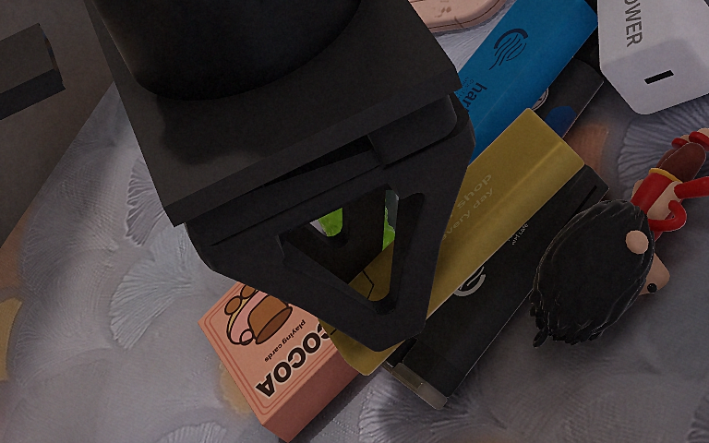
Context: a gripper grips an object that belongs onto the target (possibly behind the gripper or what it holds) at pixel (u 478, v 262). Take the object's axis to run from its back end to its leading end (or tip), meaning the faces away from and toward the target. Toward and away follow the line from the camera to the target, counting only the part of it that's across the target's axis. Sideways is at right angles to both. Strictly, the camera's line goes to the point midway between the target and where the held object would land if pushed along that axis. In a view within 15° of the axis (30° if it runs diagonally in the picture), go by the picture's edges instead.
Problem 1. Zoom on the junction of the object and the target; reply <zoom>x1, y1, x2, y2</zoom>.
<zoom>240, 3, 680, 443</zoom>
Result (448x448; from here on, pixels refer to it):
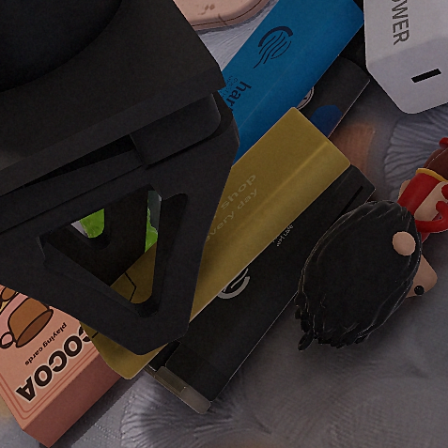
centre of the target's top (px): (243, 264)
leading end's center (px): (223, 254)
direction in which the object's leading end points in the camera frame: [0.59, 0.49, 0.65]
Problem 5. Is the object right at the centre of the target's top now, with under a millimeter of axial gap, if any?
no
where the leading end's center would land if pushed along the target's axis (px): (258, 285)
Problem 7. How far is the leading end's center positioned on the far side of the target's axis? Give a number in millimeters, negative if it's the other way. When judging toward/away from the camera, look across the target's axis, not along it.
-9.7
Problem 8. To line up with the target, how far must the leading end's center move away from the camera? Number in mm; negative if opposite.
+9.7
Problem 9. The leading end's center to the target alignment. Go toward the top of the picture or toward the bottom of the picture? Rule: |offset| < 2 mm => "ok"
ok
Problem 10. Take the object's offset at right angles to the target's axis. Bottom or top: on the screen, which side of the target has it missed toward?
bottom
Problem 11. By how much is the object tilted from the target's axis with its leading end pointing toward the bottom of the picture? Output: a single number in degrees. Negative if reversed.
-1
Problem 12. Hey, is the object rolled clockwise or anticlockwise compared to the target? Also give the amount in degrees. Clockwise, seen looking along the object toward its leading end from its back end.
12° clockwise
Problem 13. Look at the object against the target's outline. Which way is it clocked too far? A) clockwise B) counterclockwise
A
